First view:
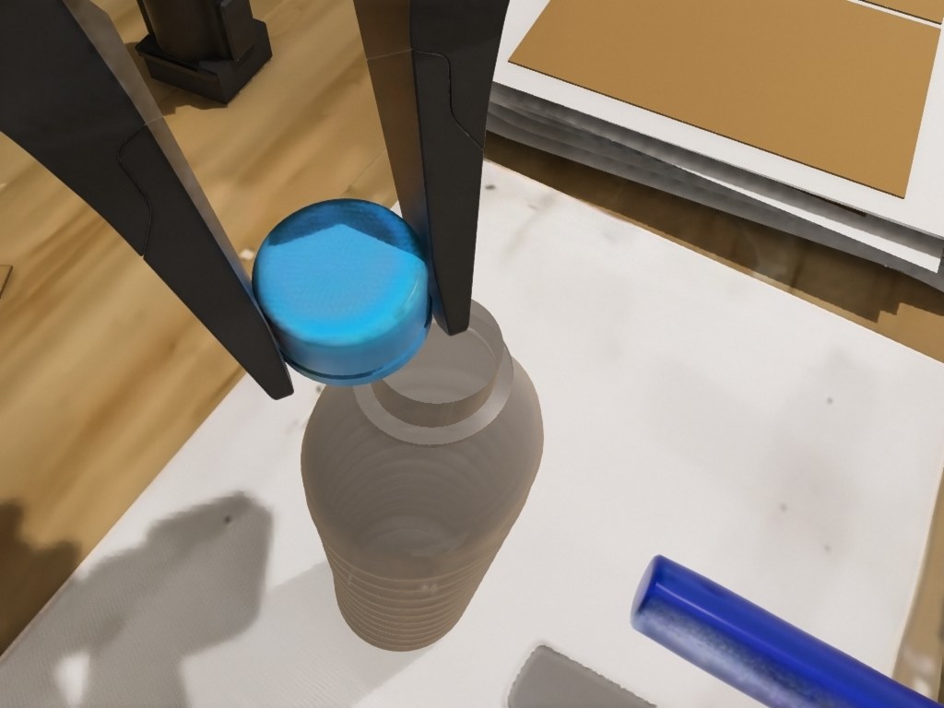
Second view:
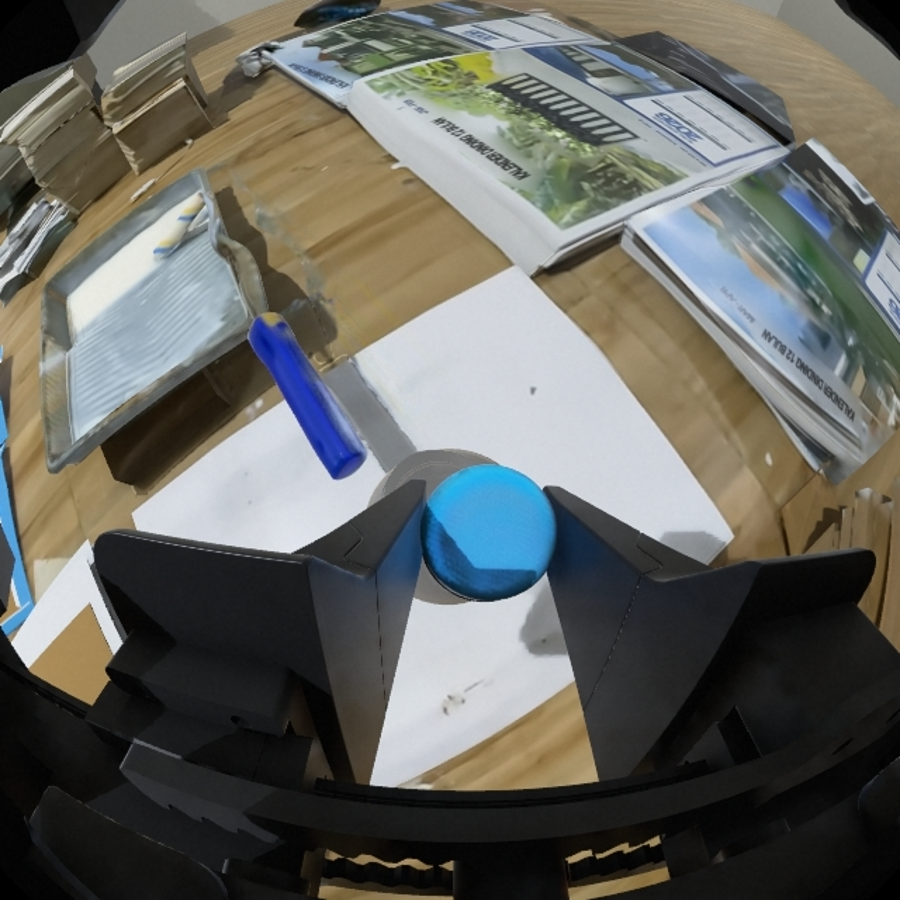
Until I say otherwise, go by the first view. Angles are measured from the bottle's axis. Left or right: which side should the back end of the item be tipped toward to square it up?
Right

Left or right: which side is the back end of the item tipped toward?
Left

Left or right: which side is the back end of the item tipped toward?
Left

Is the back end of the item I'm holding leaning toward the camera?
Yes.

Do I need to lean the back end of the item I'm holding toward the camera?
No.

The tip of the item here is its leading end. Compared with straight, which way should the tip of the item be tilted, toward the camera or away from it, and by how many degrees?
Toward the camera, 5°

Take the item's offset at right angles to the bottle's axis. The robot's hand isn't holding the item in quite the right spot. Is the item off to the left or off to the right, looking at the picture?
It's off to the left.

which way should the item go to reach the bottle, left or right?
right

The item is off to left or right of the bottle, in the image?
Left

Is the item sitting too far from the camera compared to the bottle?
Yes
